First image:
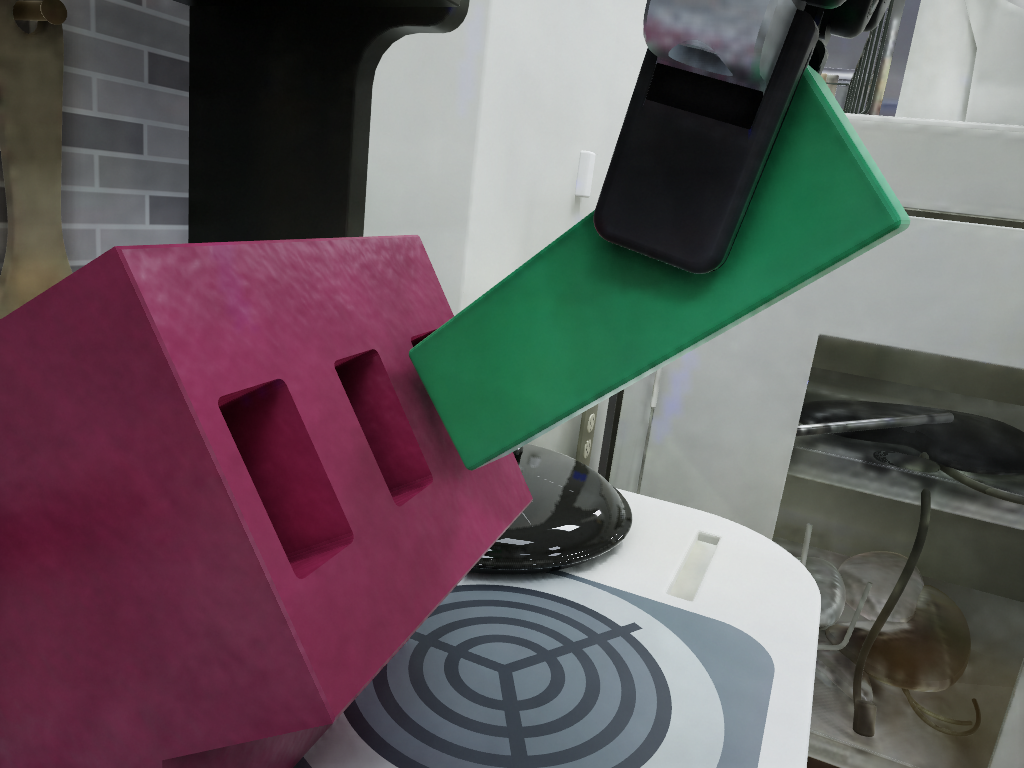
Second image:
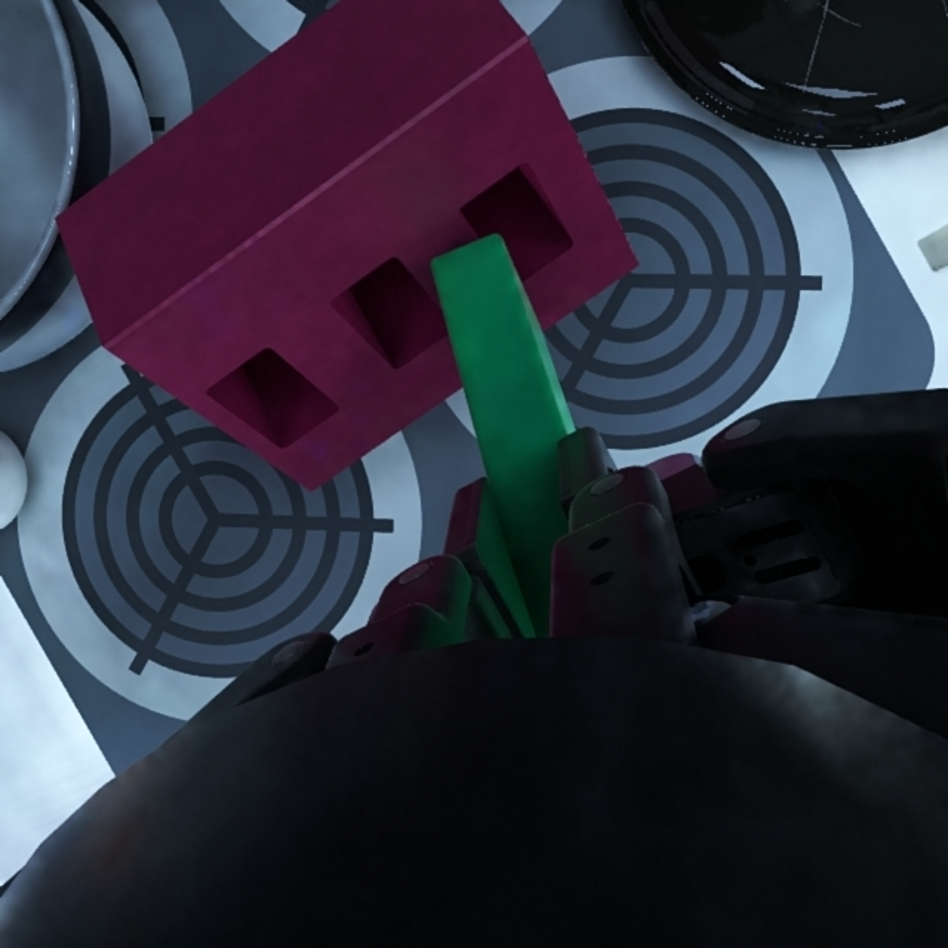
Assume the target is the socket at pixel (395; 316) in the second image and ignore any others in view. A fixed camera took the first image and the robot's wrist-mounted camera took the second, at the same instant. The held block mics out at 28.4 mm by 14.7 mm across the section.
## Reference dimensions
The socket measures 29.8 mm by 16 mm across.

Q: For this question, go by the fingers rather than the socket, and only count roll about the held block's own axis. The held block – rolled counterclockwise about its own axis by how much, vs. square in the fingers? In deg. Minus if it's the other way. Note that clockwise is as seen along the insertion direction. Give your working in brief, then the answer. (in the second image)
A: Across its leading end, its midline runs from [452, 306] to [520, 278]
Square in the fingers, that would run from [453, 308] to [519, 276]
So it's rolled about 6° clockwise
Answer: -6

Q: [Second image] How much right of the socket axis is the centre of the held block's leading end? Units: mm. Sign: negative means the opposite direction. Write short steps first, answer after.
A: Leading end at [486, 292], socket at [395, 316]
Gap along the axis ≈ 6.3 mm
Pushed straight in, it lands at [472, 272]
Its miss has a component of 89.1 px right
Scale that way ≈ 4.92 px/mm
Offset = 89.1 / 4.92 = 18.1 mm
Answer: 18.1

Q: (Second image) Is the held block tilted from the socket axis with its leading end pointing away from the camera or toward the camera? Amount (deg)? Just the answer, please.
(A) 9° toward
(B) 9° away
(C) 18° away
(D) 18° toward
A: B

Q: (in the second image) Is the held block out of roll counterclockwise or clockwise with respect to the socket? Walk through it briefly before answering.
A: Across its leading end, its midline runs from [452, 306] to [520, 278]
Matched to the socket, that would run from [454, 309] to [518, 275]
So it's rolled about 7° clockwise
Answer: Clockwise

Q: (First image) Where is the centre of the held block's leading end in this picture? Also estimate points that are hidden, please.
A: [455, 405]

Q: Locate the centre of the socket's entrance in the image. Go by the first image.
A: [386, 424]

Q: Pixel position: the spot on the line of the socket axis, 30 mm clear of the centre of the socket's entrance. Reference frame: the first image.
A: [518, 370]

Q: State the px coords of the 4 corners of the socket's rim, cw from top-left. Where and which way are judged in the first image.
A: [332, 361], [376, 347], [434, 481], [397, 508]

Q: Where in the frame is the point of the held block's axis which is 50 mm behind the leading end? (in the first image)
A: [642, 283]

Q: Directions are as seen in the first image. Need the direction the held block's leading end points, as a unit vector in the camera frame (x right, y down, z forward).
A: [-0.70, 0.45, 0.56]

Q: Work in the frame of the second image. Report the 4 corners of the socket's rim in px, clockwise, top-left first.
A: [327, 302], [395, 254], [456, 328], [395, 371]

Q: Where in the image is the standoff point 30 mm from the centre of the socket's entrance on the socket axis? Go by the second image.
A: [456, 422]

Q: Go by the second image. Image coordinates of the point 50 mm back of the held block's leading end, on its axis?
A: [544, 484]

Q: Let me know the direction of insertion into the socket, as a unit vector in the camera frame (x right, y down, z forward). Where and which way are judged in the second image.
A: [-0.42, -0.75, 0.51]

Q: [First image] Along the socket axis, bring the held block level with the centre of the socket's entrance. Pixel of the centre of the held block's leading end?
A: [432, 415]
